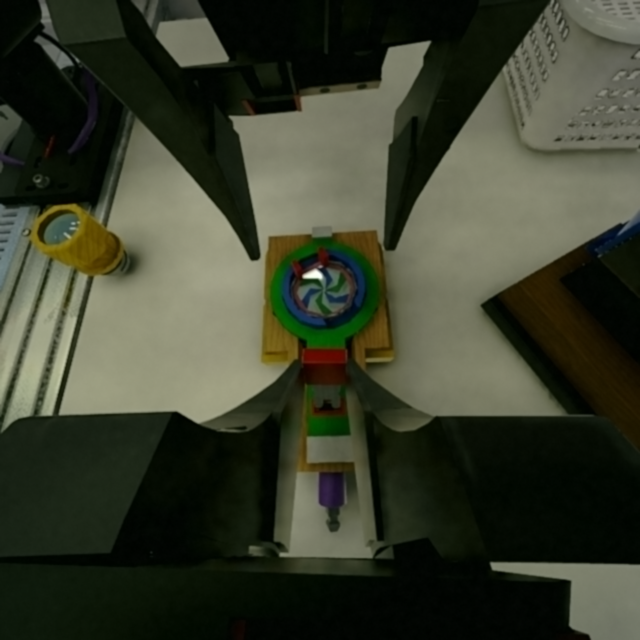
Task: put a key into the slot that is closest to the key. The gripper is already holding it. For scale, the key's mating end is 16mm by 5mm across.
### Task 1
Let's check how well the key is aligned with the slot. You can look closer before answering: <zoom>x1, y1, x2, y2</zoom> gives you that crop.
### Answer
<zoom>260, 310, 410, 460</zoom>
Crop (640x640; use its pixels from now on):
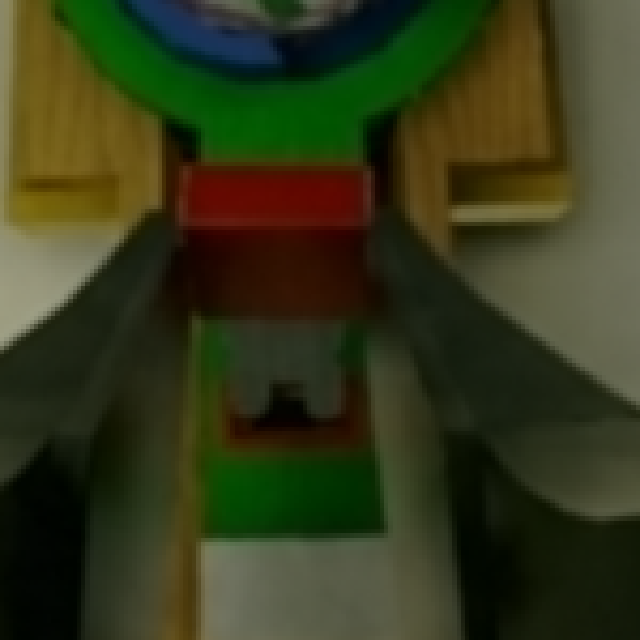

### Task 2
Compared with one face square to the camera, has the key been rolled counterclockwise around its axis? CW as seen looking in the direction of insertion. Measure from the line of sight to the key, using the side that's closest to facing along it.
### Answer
No

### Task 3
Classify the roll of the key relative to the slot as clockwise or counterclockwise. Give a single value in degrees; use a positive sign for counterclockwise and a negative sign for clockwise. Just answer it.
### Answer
-3

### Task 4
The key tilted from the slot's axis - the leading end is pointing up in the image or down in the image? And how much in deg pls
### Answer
27 degrees down

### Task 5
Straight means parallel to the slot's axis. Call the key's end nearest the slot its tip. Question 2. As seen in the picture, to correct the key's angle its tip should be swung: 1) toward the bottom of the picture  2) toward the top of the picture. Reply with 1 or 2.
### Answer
2
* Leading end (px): [287, 409]
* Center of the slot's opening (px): [290, 411]
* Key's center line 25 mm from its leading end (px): [282, 317]
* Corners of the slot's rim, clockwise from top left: [234, 392], [345, 388], [347, 432], [235, 435]
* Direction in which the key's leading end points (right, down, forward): [0.05, 0.71, 0.71]
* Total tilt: 27 degrees
